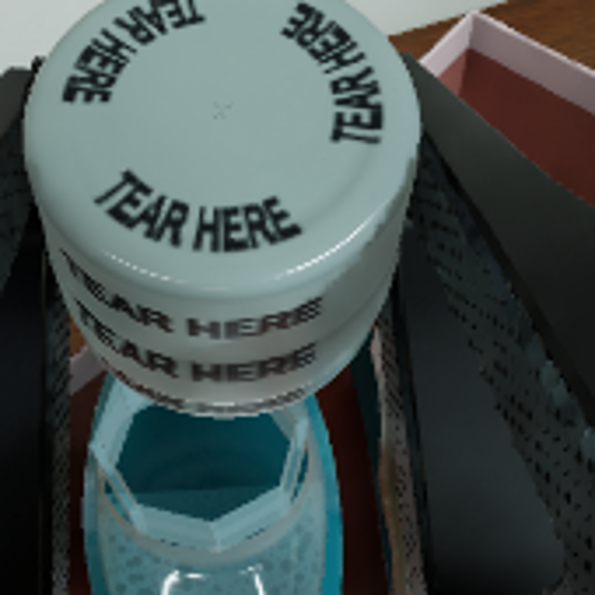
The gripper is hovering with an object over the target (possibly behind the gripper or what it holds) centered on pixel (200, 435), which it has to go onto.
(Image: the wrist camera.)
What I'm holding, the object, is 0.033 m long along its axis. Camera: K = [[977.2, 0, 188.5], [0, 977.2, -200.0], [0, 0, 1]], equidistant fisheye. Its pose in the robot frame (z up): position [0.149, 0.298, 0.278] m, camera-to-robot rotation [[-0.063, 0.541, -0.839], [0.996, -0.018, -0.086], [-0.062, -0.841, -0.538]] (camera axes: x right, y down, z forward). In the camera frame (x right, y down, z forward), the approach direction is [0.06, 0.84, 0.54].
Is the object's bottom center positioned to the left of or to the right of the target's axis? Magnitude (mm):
5 mm right
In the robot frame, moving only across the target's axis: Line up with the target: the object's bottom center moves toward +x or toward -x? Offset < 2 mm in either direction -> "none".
+x
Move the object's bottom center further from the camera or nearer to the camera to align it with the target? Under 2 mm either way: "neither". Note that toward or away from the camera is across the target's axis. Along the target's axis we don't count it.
nearer
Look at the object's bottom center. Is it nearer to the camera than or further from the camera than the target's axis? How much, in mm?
7 mm further
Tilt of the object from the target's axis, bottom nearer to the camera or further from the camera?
further
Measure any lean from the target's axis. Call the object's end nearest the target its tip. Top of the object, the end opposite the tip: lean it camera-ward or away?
Away
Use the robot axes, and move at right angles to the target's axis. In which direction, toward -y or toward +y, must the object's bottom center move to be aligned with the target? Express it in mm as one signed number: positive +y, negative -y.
-4
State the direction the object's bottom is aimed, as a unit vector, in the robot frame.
[-0.10, -0.03, -0.99]
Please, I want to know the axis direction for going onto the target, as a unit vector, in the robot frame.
[0.00, 0.00, -1.00]
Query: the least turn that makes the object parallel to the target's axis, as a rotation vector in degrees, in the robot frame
[1, -6, 0]
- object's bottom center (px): (226, 276)
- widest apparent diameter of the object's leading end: 307 px
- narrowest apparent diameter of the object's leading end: 270 px
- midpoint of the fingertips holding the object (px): (215, 99)
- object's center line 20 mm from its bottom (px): (223, 185)
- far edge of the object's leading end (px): (210, 149)
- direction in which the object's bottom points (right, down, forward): [0.04, 0.78, 0.62]
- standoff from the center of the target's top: 28 mm
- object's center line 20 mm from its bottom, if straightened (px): (218, 166)
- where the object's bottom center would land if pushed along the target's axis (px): (233, 382)
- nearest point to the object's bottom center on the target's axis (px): (184, 340)
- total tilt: 6 degrees
